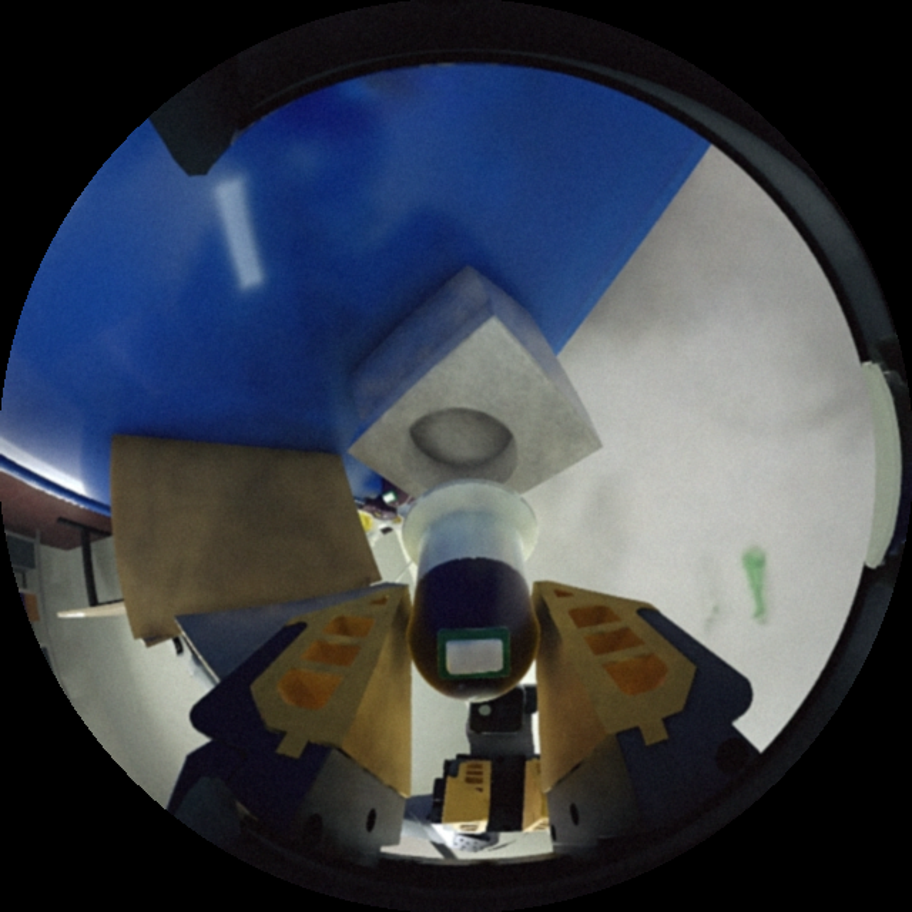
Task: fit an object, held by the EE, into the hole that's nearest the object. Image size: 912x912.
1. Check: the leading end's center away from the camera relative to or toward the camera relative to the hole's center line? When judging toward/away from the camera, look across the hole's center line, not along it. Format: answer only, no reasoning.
Away
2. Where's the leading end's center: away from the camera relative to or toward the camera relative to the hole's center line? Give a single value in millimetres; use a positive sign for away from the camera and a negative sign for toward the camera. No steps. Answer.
7
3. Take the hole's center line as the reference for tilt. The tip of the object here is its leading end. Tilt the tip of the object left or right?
Right
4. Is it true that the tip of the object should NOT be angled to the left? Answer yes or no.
yes
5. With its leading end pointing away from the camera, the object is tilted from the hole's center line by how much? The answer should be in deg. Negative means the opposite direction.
16
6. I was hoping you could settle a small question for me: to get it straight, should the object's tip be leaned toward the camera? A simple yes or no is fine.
Yes
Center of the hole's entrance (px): (458, 457)
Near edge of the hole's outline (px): (460, 407)
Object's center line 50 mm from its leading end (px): (474, 662)
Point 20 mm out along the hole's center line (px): (456, 494)
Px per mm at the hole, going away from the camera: 1.8
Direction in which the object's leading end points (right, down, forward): [0.01, -0.43, 0.90]
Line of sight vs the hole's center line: 42 degrees
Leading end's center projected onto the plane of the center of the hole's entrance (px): (472, 471)
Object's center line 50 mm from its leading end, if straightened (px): (464, 677)
